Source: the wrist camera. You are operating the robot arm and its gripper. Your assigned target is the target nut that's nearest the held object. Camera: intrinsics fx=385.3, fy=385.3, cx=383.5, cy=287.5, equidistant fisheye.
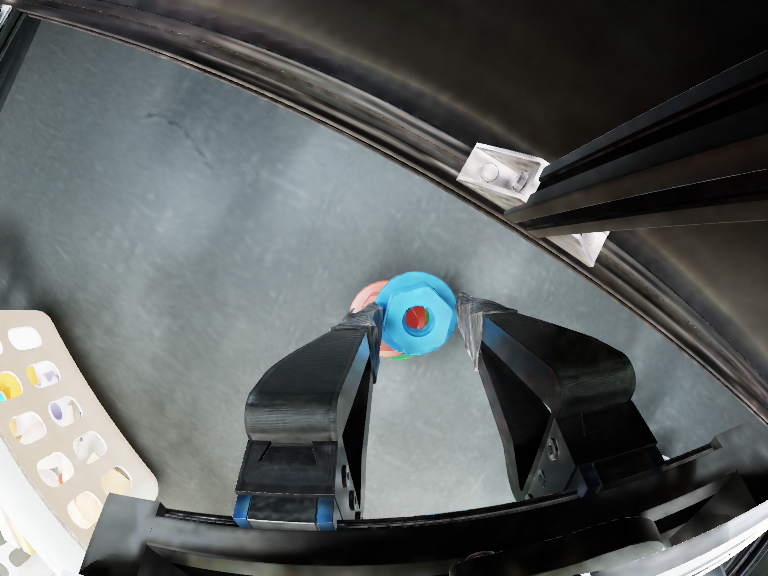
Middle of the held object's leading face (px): [415, 313]
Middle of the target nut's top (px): [387, 323]
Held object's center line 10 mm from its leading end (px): [418, 319]
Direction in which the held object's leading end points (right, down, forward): [-0.01, -0.16, 0.99]
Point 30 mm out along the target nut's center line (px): [386, 339]
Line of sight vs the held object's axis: 14 degrees
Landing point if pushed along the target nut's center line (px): [414, 311]
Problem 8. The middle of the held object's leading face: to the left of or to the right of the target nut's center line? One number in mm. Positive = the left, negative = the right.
-11.6
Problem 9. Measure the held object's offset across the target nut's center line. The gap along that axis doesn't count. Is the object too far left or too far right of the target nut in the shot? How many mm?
Right, 11.6 mm
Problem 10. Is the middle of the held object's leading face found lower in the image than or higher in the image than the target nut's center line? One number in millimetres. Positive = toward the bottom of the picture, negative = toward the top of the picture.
-4.9
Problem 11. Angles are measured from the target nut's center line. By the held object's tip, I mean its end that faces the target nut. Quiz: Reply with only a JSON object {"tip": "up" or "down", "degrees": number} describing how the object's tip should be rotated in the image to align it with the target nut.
{"tip": "down", "degrees": 4}
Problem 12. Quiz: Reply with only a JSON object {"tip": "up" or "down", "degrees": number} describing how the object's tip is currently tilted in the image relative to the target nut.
{"tip": "up", "degrees": 4}
